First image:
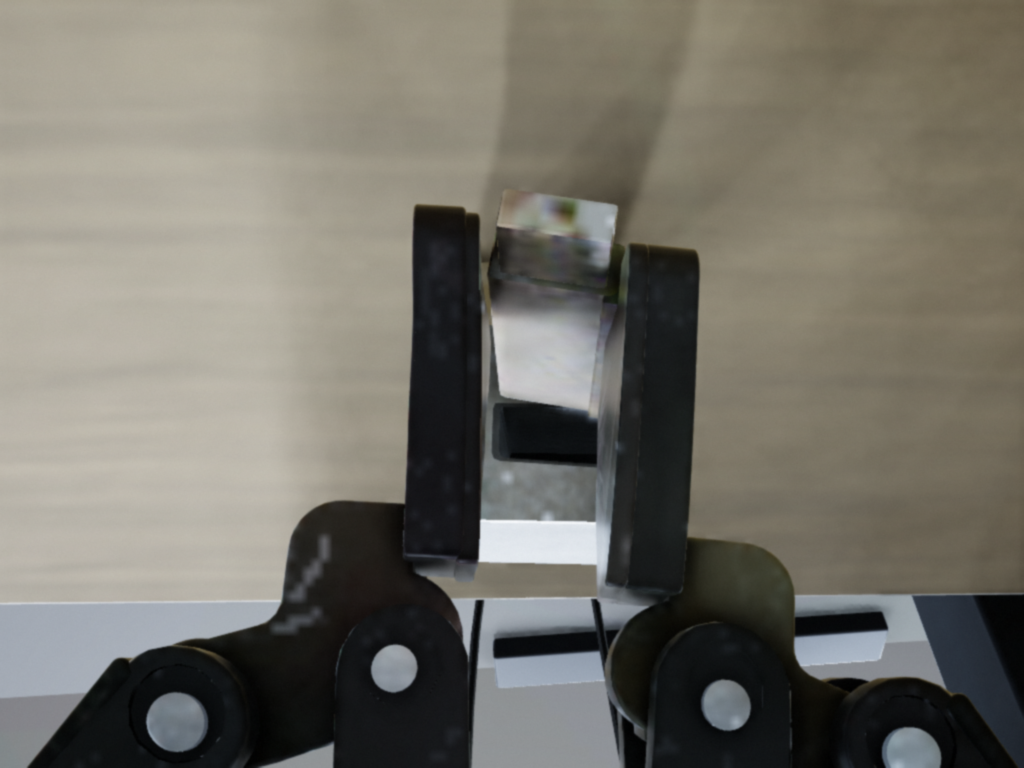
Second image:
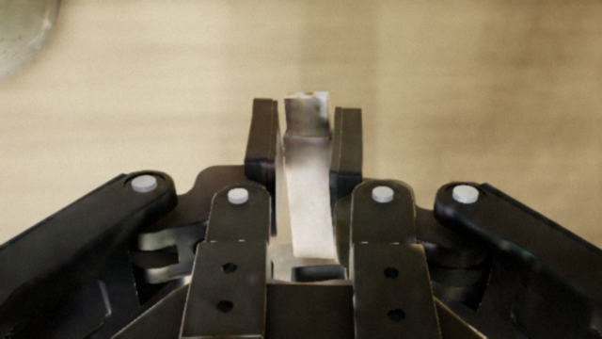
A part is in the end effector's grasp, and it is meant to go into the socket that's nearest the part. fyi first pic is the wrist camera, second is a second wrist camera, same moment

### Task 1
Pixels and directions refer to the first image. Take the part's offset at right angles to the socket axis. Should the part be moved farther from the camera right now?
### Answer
No

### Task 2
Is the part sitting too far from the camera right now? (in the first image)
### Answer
Yes

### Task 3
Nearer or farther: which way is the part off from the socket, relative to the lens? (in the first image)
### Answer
Farther

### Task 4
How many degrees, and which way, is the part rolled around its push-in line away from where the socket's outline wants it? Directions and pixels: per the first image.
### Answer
8.4° clockwise.

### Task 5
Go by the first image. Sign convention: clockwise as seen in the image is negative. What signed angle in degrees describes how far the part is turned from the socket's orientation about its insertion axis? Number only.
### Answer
-8.4

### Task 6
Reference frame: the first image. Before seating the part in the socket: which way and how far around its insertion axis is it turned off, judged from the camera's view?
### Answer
clockwise 8.4°

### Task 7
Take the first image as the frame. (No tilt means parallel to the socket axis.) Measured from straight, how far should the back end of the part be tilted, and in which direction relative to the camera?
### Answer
1.9°, toward the camera

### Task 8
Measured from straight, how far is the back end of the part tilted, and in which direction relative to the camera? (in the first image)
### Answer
1.9°, away from the camera

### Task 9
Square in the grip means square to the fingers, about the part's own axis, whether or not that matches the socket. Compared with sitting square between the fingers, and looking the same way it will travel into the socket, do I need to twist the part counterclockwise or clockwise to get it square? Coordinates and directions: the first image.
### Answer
counterclockwise

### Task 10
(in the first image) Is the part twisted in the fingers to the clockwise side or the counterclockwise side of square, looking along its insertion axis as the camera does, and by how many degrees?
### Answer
the clockwise side, 8.1 degrees

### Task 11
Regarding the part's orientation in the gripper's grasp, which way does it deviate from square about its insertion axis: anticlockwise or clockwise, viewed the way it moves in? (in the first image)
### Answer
Clockwise
